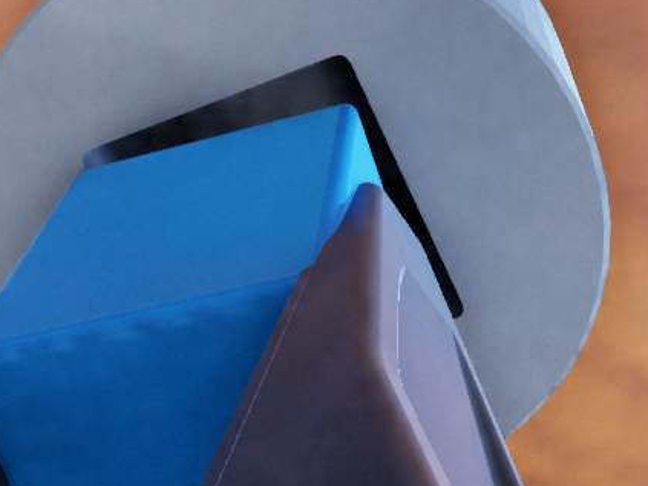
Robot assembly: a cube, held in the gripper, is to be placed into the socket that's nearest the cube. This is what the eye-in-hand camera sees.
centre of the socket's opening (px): (271, 235)
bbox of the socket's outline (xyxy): [77, 51, 468, 397]
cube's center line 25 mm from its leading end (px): (211, 449)
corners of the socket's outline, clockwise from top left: (77, 154), (345, 51), (468, 316), (206, 397)
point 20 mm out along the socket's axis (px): (238, 361)
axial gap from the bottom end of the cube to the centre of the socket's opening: 2.6 mm
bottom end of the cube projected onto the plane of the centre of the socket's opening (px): (263, 253)
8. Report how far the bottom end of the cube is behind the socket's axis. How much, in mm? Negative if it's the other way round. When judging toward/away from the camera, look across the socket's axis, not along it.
+2.3
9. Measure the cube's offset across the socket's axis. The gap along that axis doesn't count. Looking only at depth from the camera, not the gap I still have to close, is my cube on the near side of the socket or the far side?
It's on the far side.
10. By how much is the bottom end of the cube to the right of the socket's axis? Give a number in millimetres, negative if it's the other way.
-0.3
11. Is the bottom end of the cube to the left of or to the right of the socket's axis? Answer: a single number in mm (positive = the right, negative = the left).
-0.3
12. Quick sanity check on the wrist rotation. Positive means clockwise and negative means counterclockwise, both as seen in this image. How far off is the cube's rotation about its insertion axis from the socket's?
6°
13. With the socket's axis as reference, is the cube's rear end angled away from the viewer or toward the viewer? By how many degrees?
0°
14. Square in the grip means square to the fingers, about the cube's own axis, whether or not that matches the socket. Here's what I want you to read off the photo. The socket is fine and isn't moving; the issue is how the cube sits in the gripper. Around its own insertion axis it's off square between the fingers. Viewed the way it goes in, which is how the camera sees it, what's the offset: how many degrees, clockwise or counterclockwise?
5 degrees clockwise
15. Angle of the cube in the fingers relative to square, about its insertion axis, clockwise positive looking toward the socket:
+5°
